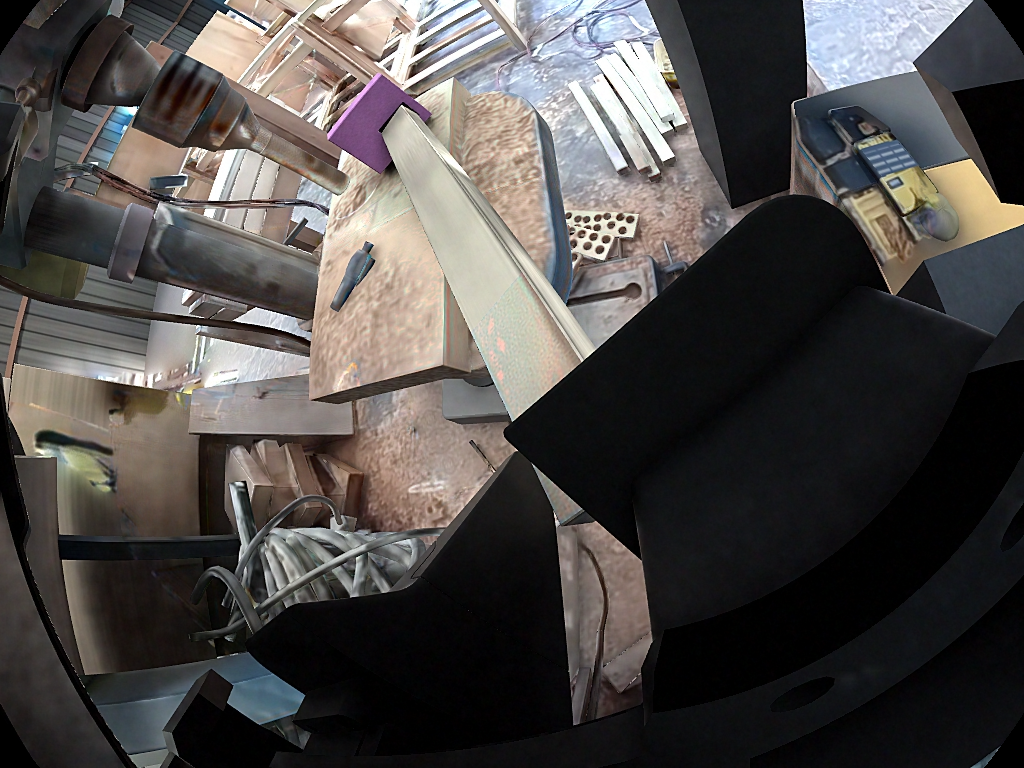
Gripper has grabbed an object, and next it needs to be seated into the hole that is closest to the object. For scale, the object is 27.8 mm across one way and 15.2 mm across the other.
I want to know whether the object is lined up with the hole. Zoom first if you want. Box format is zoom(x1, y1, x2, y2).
zoom(350, 70, 450, 170)
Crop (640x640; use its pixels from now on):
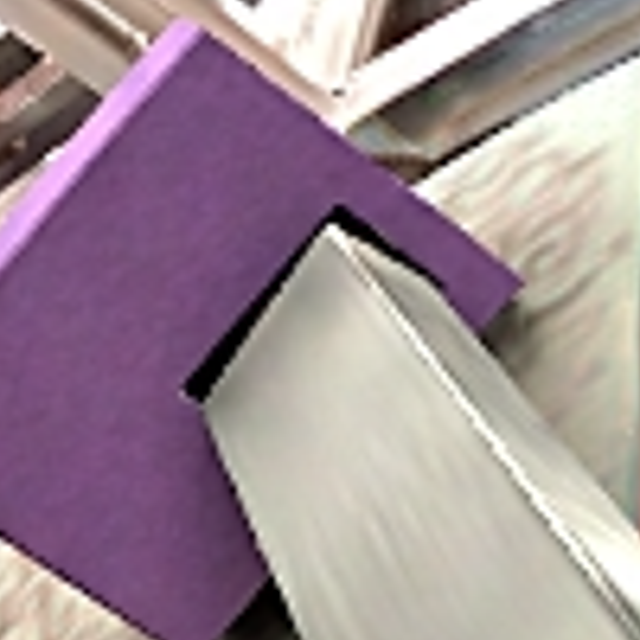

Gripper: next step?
Tilt the object's tail end 4 deg toward the top of the picture, pivoting on its leading end. Turn it 7 deg clockwise, as seen from its tail end. Then push it straight in.

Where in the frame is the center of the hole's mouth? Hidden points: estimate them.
[311, 337]

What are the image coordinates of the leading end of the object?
[312, 343]

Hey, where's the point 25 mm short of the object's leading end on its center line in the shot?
[345, 396]

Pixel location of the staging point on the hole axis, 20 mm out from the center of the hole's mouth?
[340, 365]

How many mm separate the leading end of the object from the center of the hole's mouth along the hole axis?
Hard to tell when looking along the axis: about 0 to 18 mm. A look from the side would settle it.

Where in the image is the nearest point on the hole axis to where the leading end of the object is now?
[315, 341]

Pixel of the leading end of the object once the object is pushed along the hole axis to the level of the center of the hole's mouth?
[308, 339]
